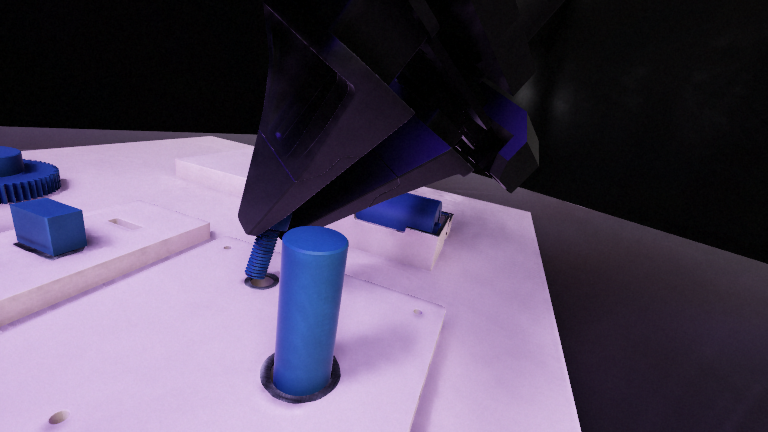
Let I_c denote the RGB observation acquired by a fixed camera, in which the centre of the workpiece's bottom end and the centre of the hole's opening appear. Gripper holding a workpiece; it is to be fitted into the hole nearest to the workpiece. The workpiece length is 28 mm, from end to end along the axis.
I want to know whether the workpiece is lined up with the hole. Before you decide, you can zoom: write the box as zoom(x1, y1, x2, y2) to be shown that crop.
zoom(200, 210, 310, 320)
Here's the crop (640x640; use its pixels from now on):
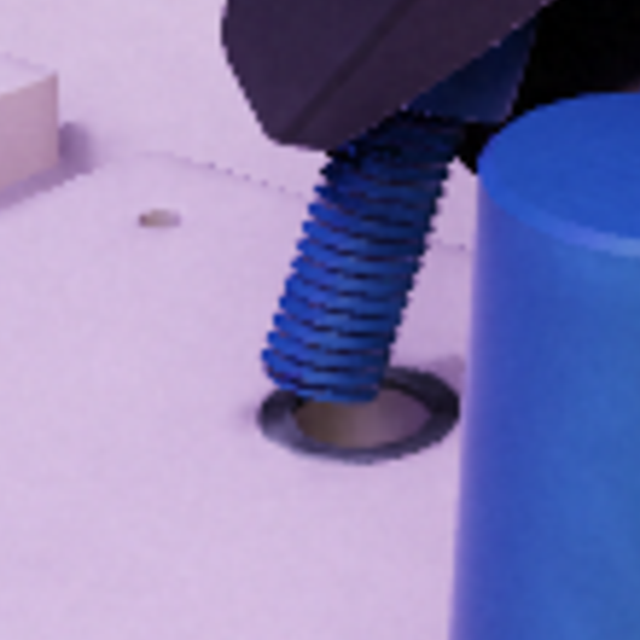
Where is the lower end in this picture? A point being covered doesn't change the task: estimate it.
(318, 379)
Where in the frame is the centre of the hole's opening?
(361, 411)
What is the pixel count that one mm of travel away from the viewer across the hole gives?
7.9
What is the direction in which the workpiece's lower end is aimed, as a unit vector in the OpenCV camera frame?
[-0.33, 0.94, 0.07]
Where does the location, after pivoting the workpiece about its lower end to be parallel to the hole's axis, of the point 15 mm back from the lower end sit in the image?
(326, 173)
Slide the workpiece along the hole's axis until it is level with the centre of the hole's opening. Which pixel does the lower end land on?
(317, 422)
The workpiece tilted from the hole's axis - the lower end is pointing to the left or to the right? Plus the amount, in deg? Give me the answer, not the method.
Left, 14 degrees
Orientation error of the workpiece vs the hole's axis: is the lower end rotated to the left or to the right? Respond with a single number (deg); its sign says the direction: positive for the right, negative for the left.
-14
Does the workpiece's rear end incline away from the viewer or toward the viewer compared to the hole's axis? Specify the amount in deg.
Away, 11 degrees
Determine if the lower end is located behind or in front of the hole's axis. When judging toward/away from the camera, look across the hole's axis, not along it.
In front
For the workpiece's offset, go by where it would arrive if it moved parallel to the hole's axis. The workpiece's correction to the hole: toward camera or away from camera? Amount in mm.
Away from camera, 1 mm.
